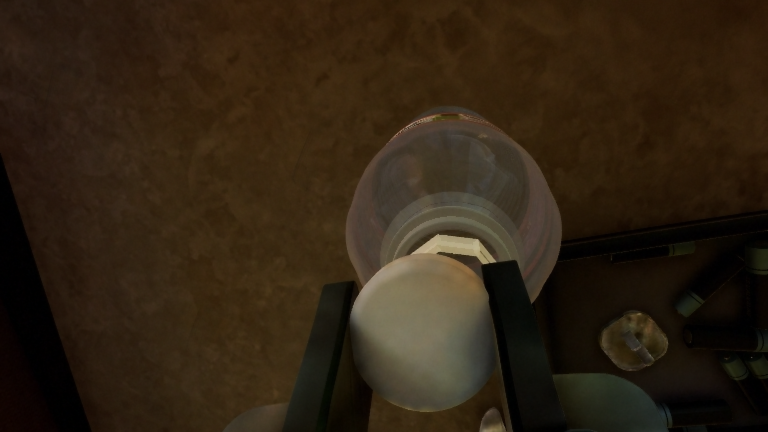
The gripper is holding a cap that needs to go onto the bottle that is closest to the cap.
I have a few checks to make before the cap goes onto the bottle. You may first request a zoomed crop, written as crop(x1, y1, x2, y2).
crop(310, 192, 550, 432)
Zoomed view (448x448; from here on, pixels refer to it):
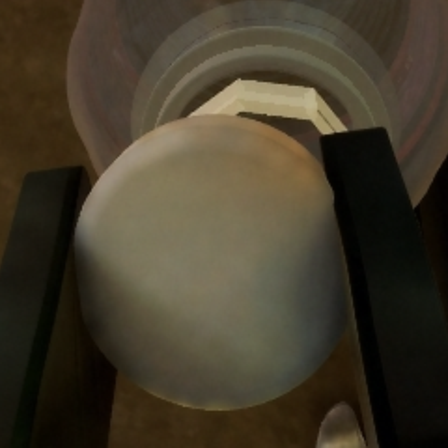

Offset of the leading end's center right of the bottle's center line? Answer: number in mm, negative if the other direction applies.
-5

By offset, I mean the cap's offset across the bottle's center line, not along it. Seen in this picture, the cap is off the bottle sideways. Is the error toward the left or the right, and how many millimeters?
Toward the left, 5 mm

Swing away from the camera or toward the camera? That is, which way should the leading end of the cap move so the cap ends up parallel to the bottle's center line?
Toward

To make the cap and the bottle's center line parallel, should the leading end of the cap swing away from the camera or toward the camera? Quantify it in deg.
14.7° toward

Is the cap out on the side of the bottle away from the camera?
Yes

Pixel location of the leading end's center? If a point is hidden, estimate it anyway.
(216, 245)

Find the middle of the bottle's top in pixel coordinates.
(264, 192)

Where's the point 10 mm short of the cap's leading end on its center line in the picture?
(210, 270)

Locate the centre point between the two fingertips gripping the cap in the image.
(217, 222)

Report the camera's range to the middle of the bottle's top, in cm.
10.2 cm

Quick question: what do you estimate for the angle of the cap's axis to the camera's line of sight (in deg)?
13.9

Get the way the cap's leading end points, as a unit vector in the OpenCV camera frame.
[0.14, -0.01, 0.99]

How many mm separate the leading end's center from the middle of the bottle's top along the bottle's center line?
7 mm

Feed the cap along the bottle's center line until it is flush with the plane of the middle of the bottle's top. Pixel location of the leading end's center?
(219, 214)

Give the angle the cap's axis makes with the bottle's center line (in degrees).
14.7
